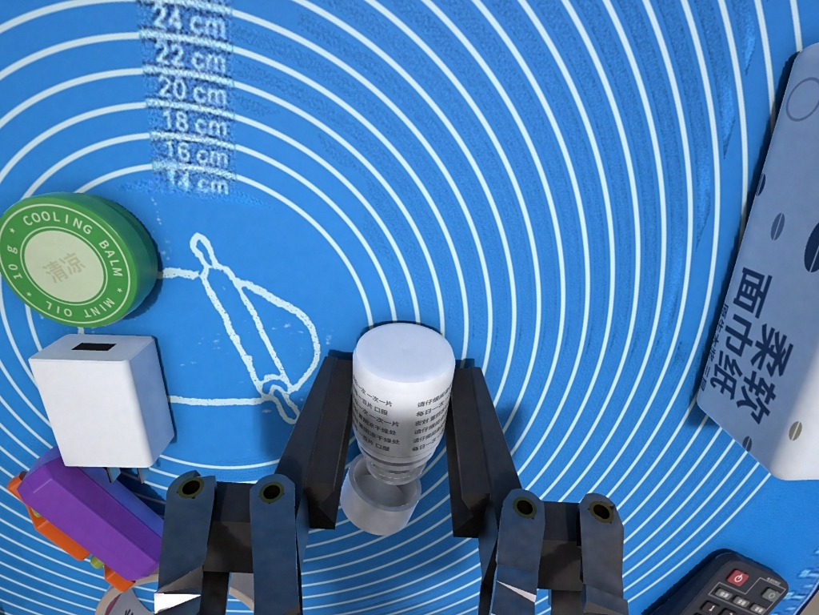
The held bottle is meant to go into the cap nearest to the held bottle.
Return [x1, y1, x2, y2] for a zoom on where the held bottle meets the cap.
[270, 270, 540, 540]
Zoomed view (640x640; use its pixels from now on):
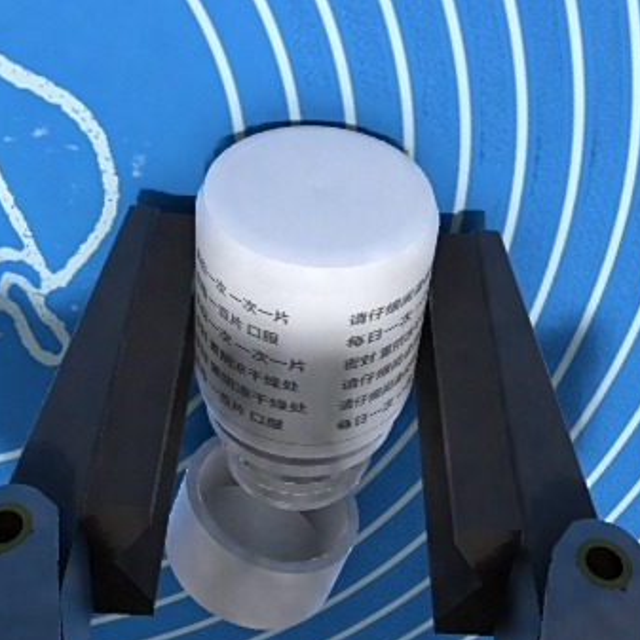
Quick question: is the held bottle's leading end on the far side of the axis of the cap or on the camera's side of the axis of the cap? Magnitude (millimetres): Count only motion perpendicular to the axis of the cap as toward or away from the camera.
Far side, 4.8 mm
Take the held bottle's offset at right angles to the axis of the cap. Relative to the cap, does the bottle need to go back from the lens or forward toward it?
Forward toward the lens, 4.8 mm.
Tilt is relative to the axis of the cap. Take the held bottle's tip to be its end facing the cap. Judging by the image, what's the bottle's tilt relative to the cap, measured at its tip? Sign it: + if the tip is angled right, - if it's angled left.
12.0°
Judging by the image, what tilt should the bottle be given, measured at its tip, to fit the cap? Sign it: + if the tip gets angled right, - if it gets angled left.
-12.0°
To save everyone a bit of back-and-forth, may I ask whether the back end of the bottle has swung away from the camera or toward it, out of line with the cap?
Toward
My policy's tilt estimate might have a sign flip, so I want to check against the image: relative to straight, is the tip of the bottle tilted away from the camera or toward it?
The tip is tilted away from the camera.
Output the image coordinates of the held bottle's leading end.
(296, 449)
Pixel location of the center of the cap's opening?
(274, 494)
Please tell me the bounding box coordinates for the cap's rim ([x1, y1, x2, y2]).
[198, 435, 348, 560]
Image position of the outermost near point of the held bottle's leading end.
(275, 508)
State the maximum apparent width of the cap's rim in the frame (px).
158 px
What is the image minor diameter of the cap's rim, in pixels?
114 px
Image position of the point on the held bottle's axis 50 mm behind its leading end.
(316, 231)
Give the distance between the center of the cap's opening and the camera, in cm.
19.1 cm
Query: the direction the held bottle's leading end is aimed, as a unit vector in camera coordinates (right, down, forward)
[-0.08, 0.85, 0.52]
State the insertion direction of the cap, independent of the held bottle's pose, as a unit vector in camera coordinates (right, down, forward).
[-0.33, 0.87, 0.36]
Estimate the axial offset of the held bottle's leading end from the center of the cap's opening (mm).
6.7 mm
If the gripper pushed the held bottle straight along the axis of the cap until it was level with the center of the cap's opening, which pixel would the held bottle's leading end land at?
(284, 477)
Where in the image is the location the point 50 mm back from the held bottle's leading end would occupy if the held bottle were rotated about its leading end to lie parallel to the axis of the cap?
(397, 217)
